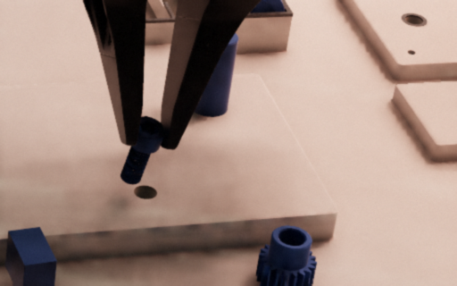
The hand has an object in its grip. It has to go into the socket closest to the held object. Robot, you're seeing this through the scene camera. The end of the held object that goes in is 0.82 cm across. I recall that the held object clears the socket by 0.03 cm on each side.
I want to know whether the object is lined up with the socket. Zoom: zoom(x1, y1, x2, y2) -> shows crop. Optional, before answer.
zoom(100, 110, 220, 230)
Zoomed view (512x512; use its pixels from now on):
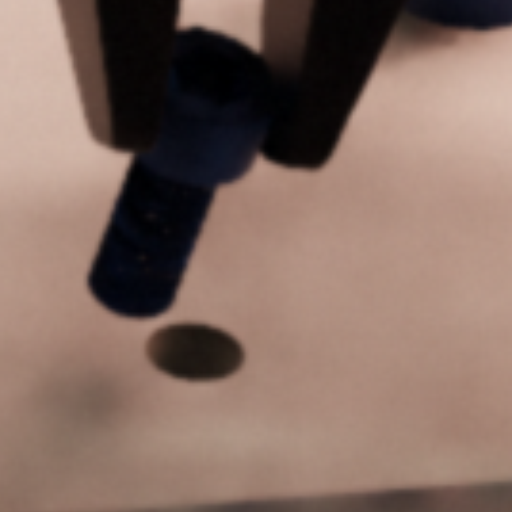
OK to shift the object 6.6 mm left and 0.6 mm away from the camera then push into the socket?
No. That move goes the wrong way. Tilt the object's rear end 11° left and 8° away from the camera, pivoting on its leading end. Shift the object 6.6 mm right and 0.6 mm away from the camera. Then guide it straight in.
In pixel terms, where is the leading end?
(129, 291)
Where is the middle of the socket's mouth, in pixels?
(194, 351)
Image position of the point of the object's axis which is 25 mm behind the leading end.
(205, 98)
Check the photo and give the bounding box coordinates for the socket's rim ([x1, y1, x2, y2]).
[145, 323, 242, 379]
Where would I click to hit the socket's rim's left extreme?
(145, 345)
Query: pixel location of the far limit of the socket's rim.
(197, 323)
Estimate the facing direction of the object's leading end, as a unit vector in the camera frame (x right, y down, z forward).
[-0.31, 0.70, 0.64]
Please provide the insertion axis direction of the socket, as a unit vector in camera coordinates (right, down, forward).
[-0.13, 0.83, 0.55]
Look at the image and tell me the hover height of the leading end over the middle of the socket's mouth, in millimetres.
6.2 mm
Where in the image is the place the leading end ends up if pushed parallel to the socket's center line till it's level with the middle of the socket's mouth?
(122, 346)
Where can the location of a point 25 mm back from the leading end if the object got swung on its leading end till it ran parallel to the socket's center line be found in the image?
(157, 63)
